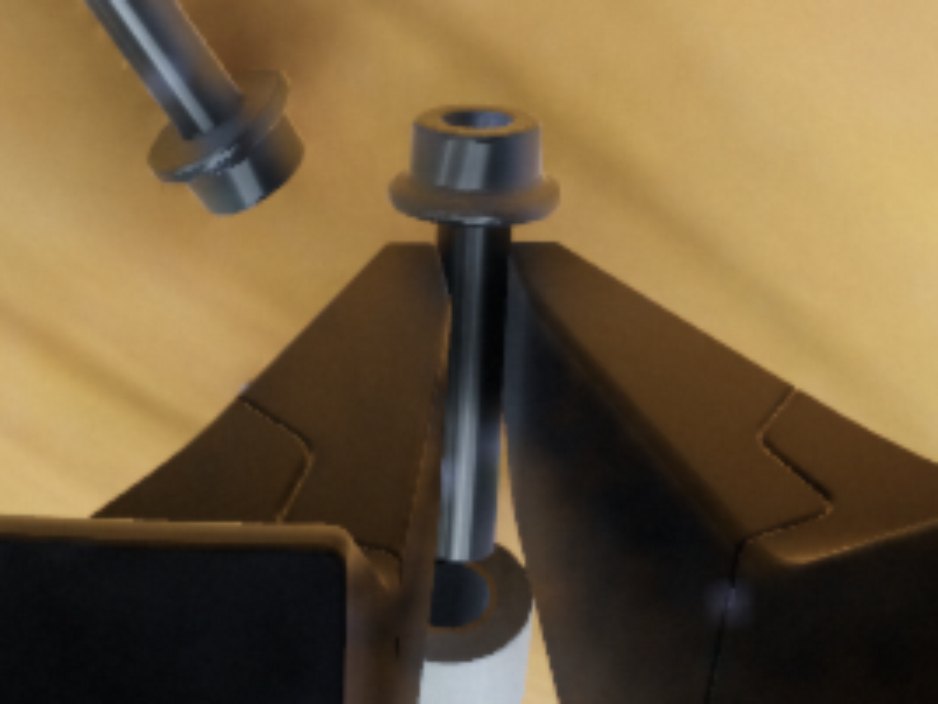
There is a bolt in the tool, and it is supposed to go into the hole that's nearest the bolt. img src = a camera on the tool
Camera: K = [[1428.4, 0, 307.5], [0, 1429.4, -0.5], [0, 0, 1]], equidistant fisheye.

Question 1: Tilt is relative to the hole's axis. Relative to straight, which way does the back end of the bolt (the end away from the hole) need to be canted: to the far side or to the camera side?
Camera side
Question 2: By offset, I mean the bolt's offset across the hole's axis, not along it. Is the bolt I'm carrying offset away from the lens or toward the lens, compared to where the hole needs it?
It's offset away from the lens.
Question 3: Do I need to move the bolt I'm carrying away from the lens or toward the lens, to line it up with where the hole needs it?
I need to move it toward the lens.
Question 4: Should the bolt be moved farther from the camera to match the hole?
No
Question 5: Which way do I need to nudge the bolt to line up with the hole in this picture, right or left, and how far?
Left, 1 mm
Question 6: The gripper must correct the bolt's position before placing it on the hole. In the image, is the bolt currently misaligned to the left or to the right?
To the right
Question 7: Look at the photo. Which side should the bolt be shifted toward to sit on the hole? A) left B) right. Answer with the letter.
A
